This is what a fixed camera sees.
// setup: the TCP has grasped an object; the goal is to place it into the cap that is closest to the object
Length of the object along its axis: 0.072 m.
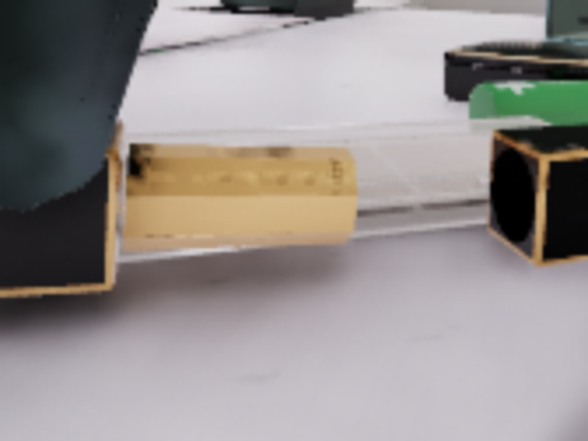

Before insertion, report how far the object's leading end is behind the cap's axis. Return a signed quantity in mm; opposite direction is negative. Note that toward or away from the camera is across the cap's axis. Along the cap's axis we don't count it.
5.3
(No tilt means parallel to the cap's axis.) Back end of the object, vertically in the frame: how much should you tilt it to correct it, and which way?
5°, down
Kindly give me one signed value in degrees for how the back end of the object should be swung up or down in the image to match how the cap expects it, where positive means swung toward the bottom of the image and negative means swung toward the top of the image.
+5°
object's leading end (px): (346, 195)
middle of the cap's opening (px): (512, 195)
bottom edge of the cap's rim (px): (516, 243)
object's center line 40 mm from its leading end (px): (94, 197)
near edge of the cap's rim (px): (535, 193)
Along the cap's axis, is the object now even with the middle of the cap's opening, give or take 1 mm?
no
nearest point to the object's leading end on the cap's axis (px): (355, 211)
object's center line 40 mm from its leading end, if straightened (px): (94, 218)
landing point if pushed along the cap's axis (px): (499, 181)
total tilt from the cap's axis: 5°
